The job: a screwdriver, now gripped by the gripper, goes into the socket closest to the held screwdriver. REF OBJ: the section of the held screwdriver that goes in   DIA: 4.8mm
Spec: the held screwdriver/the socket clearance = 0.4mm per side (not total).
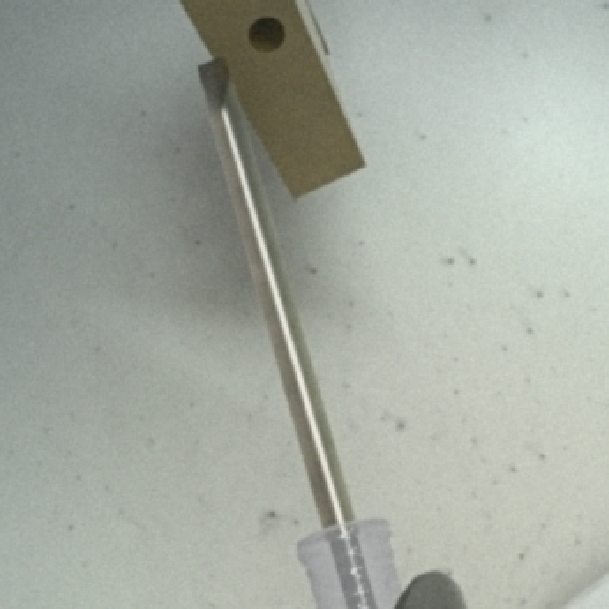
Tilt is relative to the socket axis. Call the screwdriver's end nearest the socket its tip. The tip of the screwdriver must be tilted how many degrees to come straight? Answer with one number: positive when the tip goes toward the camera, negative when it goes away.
-15.3°
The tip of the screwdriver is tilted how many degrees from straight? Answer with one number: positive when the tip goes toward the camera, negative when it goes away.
+15.3°
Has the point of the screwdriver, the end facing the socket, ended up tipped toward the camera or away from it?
Toward the camera
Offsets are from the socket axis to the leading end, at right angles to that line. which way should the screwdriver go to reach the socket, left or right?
right
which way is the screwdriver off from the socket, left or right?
left
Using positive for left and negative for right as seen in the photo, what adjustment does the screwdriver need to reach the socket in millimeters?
-9.1 mm
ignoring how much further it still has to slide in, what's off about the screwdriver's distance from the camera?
it's too close
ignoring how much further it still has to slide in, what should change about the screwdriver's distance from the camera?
make it farther
